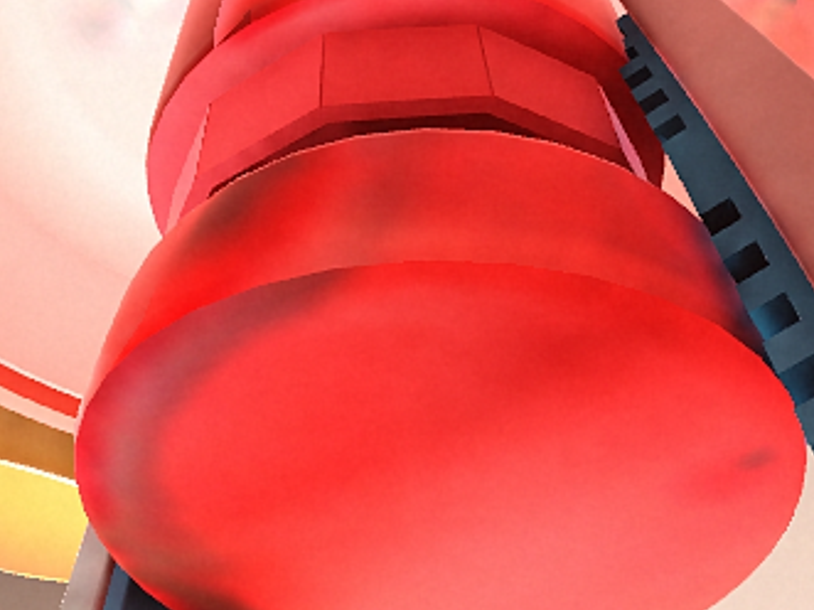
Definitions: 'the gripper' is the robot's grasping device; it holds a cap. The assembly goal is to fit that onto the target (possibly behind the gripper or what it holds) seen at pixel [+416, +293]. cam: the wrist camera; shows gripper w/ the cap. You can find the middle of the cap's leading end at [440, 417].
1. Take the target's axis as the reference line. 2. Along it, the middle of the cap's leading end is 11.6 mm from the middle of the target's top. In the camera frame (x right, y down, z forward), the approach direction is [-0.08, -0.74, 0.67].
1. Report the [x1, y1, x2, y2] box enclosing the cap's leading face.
[119, 119, 760, 576]

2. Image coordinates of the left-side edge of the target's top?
[174, 311]

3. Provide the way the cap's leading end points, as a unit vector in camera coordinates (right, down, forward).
[0.00, -0.56, 0.83]

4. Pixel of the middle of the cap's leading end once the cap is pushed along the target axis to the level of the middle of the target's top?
[428, 290]

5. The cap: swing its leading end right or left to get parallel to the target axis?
Left

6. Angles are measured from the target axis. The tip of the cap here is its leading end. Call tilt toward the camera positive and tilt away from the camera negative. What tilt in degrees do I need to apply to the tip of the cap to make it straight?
+14°

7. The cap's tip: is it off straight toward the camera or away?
Away, by 14°.

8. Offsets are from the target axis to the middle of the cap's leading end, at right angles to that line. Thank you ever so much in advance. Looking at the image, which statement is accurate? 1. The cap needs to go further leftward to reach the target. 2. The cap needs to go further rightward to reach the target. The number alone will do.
1
